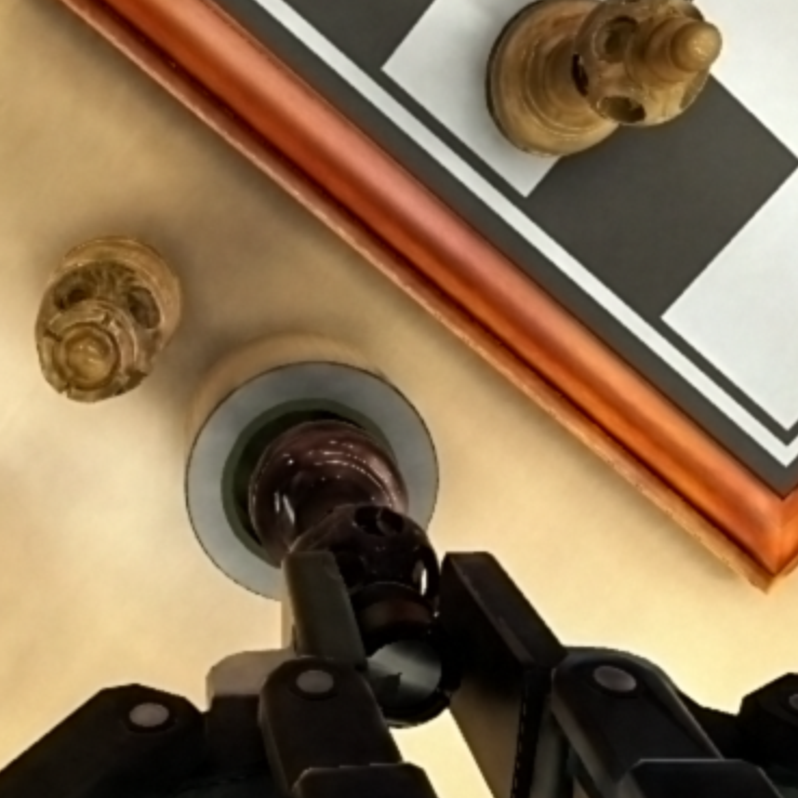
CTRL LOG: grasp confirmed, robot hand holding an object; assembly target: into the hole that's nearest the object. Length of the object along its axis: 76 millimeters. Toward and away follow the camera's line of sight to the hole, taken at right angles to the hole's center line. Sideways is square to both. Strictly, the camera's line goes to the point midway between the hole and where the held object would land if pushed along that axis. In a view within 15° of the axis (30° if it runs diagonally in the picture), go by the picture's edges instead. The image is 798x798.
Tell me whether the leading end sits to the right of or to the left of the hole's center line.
right

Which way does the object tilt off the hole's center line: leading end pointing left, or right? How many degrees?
1° left

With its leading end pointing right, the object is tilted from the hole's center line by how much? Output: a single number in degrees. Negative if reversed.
-1

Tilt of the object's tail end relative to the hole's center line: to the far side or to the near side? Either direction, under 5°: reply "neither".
neither
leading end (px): (324, 494)
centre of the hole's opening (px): (311, 487)
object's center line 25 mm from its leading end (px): (345, 536)
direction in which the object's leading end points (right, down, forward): [-0.02, -0.33, 0.94]
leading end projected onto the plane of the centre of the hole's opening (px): (320, 485)
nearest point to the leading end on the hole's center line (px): (315, 496)
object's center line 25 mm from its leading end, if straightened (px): (342, 535)
